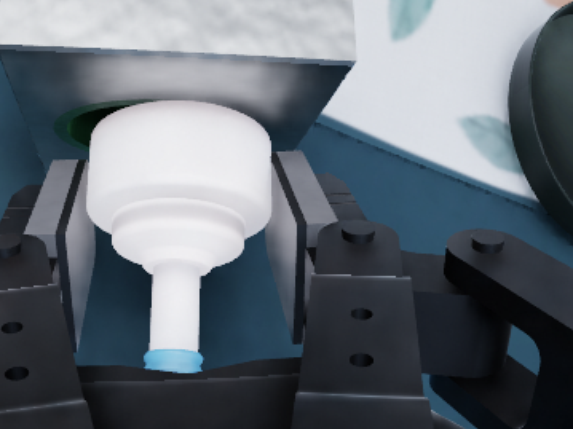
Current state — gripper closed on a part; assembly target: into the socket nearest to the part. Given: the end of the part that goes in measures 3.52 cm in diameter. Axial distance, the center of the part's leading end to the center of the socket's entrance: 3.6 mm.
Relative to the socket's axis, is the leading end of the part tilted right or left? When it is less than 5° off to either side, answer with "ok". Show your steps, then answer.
Leading end at (180, 144)
30 mm back along its center line: (176, 292)
If it were straight, that would be at (175, 298)
The difference has a component of 0.2 px right
At about 5.46 px/mm, that's 0.2 / 5.46 = 0.0 mm
Its rear end leans asin(0.0 / 30) = 0° that way
Answer: ok

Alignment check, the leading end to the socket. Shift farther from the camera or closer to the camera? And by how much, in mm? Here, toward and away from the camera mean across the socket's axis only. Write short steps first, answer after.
Leading end at (180, 144), socket at (158, 134)
Gap along the axis ≈ 3.6 mm
Pushed straight in, it lands at (181, 127)
Its miss has a component of 8.6 px closer to the camera
Scale that way ≈ 1.5 px/mm
Offset = 8.6 / 1.5 = 5.7 mm
Answer: 5.7 mm farther

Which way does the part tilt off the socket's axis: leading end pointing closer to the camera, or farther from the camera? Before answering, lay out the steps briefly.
If it were straight, the part would be seen about 74° from end-on
It's seen about 63° from end-on
Its rear end leans 74 - 63 = 11° closer to the camera, so its leading end points farther from the camera
Answer: farther
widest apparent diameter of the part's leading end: 180 px
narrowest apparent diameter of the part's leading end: 83 px
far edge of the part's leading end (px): (178, 182)
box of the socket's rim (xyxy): [67, 104, 249, 159]
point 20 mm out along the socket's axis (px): (154, 231)
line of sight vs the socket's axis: 73°
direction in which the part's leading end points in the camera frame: [0.04, -0.87, 0.50]
